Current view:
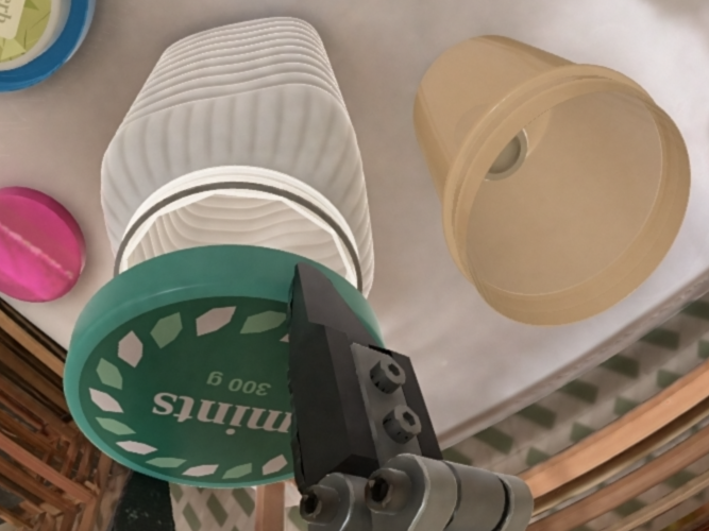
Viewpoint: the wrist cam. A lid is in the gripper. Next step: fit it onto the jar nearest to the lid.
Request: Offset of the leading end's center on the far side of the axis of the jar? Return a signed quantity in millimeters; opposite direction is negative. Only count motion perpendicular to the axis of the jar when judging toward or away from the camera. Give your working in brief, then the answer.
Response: Leading end at [227, 372], jar at [236, 296]
Gap along the axis ≈ 40.2 mm
Pushed straight on, it lands at [235, 286]
Its miss has a component of 9.4 px to the near side
Scale that way ≈ 2.35 px/mm
Offset = 9.4 / 2.35 = 4.0 mm
=> -4.0

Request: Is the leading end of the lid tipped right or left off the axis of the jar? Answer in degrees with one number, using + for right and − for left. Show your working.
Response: Leading end at [227, 372]
10 mm back along its center line: [227, 400]
If it were straight, that would be at [224, 399]
The difference has a component of 3.3 px right
At about 3.77 px/mm, that's 3.3 / 3.77 = 0.9 mm
Its rear end leans asin(0.9 / 10) = 5° that way, so its leading end points left
=> -5

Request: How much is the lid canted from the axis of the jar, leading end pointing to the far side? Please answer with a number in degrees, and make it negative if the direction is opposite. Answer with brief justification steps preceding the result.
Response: If it were straight, the lid would be seen about 46° from end-on
It's seen about 48° from end-on
Its rear end leans 48 - 46 = 2° to the far side, so its leading end points to the near side
=> -2
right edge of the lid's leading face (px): [379, 372]
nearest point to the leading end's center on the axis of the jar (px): [229, 382]
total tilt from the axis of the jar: 5 degrees
